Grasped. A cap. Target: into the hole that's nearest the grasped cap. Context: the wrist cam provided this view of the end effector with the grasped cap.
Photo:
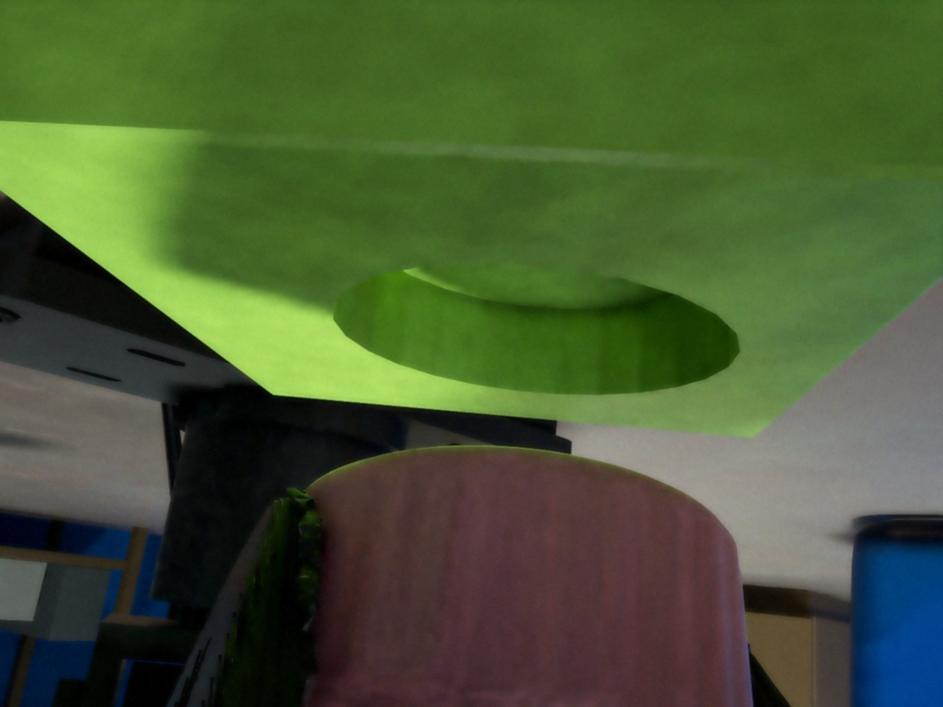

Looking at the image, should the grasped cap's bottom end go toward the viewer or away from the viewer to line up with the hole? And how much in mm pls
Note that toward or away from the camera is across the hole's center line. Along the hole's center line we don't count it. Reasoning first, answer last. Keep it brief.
Leading end at (508, 536), hole at (531, 343)
Gap along the axis ≈ 26.8 mm
Pushed straight in, it lands at (528, 331)
Its miss has a component of 12.1 px toward the viewer
Scale that way ≈ 2.28 px/mm
Offset = 12.1 / 2.28 = 5.3 mm
Answer: Away, 5.3 mm

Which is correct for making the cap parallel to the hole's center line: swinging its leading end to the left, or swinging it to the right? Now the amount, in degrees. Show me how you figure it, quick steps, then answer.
Leading end at (508, 536)
10 mm back along its center line: (502, 618)
If it were straight, that would be at (500, 621)
The difference has a component of 2.2 px to the right
At about 8.51 px/mm, that's 2.2 / 8.51 = 0.3 mm
Its back end leans asin(0.3 / 10) = 2° that way, so its leading end points to the left
Answer: Right, 2°

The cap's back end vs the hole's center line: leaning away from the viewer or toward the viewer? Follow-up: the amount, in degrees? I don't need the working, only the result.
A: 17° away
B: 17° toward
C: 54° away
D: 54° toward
B
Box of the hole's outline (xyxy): [333, 263, 740, 395]
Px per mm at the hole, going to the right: 7.2
